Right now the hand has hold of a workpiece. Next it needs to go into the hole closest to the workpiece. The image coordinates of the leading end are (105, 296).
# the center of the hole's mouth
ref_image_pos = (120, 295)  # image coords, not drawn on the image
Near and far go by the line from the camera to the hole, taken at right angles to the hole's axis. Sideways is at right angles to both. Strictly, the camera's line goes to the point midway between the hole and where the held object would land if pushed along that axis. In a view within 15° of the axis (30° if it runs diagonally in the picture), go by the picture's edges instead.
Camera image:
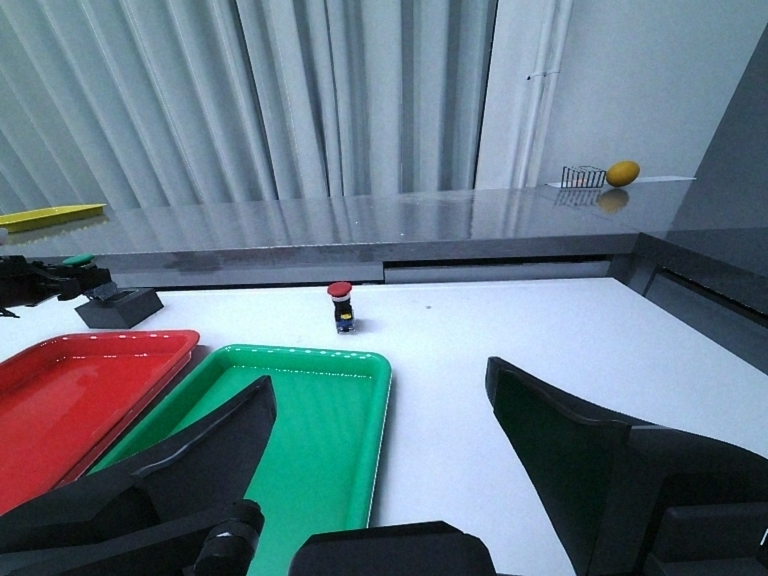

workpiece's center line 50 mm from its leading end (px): (87, 271)
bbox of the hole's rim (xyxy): [102, 290, 137, 301]
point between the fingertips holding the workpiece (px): (101, 272)
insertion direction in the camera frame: [0.07, 0.87, 0.48]
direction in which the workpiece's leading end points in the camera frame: [0.06, 0.86, 0.50]
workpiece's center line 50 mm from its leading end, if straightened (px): (87, 270)
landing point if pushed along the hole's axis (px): (107, 299)

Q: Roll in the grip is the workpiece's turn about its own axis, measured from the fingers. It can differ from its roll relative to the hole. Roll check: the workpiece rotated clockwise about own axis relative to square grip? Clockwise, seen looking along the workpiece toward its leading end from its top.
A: no

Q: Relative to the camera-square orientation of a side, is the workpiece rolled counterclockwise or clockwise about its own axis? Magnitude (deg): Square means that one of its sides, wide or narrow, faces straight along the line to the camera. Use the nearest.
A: counterclockwise, 33°

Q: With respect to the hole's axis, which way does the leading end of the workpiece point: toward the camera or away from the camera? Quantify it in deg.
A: away, 1°

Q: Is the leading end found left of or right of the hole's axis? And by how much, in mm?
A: left, 17.7 mm

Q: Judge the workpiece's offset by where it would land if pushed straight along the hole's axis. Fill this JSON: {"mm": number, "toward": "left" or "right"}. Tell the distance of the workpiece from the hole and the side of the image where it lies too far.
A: {"mm": 17.7, "toward": "left"}
